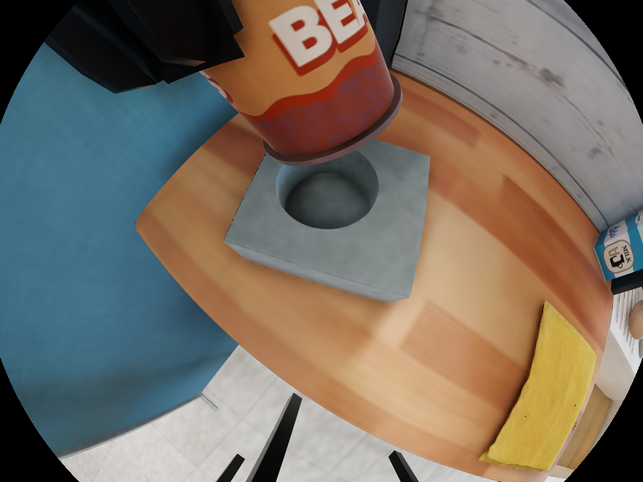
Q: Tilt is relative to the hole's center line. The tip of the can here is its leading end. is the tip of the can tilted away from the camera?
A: no
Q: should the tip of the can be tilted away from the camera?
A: yes
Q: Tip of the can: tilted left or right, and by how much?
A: Right by 25°
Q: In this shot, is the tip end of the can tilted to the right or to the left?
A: It's tilted to the right.
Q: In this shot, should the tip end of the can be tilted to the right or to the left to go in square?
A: It should be tilted to the left.
